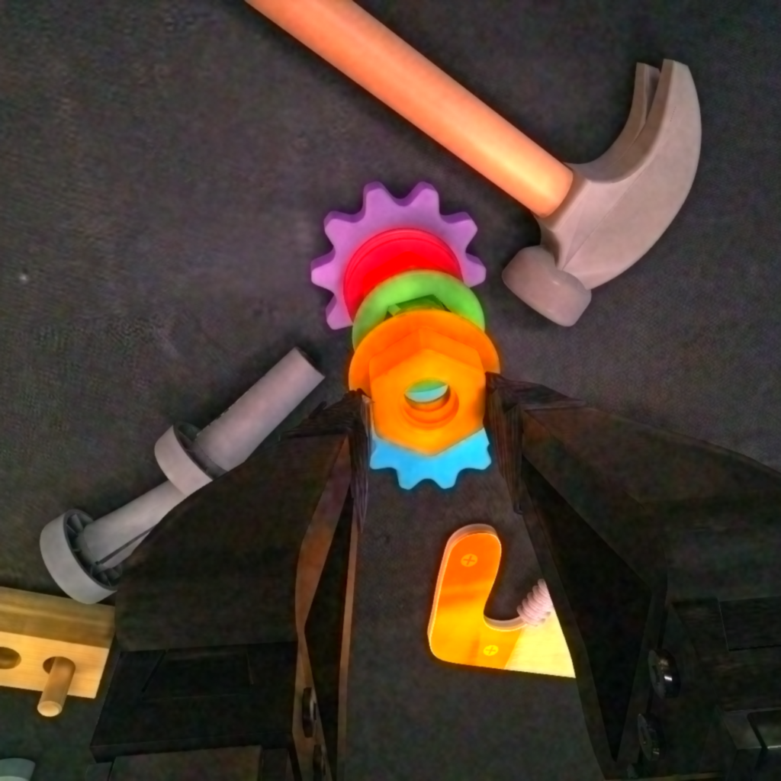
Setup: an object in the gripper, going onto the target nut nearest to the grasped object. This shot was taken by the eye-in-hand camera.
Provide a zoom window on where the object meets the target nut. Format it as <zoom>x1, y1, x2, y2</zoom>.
<zoom>250, 230, 530, 510</zoom>
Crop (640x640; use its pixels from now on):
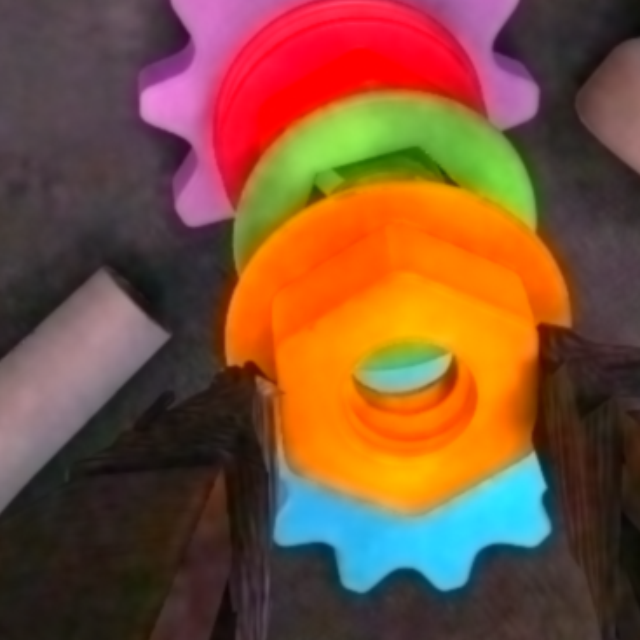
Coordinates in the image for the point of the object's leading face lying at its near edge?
x=345, y=186
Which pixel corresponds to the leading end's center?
x=397, y=334
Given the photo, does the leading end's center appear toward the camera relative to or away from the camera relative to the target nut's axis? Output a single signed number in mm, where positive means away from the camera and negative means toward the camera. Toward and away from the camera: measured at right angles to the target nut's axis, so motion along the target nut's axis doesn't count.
-1
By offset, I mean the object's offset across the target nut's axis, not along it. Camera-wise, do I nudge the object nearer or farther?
farther
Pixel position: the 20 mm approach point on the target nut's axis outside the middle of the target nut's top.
x=417, y=324
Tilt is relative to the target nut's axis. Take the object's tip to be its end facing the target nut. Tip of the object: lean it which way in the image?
Left
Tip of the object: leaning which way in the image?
Right
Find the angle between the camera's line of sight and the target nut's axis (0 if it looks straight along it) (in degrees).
27
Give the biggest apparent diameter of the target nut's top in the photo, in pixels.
307
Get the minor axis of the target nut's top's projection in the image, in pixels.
276
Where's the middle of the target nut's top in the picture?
x=387, y=240
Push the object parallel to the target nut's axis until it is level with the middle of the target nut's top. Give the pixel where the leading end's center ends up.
x=366, y=240
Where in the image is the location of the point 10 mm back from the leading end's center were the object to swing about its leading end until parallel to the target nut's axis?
x=414, y=385
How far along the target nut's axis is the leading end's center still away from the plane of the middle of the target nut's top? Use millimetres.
22 mm
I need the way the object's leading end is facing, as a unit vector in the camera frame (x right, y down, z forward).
[-0.04, -0.52, 0.86]
